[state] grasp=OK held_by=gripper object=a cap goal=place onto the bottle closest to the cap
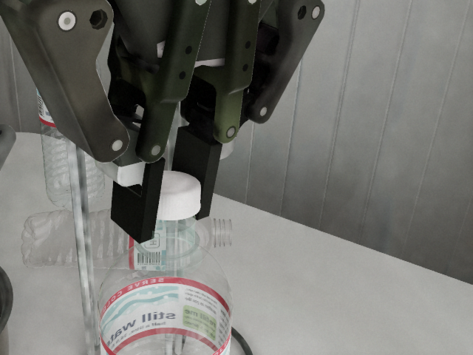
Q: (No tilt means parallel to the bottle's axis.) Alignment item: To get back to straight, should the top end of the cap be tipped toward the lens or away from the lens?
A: The top end should be tipped 5° toward the lens.

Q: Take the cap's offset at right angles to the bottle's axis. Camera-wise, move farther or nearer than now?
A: Nearer

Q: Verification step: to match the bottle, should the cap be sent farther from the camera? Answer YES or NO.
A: NO
